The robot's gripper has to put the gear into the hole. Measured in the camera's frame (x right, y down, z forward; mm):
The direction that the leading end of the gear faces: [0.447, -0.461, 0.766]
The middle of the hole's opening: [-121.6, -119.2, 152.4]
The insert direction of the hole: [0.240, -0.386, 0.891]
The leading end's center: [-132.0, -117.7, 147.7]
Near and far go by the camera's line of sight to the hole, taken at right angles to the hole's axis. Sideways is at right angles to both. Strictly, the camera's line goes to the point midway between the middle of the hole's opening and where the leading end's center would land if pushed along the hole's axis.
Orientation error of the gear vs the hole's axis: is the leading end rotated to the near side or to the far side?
near side
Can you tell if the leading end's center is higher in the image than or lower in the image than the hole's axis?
lower
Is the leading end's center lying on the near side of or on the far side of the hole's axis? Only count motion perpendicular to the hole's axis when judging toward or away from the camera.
far side
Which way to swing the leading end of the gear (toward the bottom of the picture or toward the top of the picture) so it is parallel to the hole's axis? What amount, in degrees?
10 degrees down
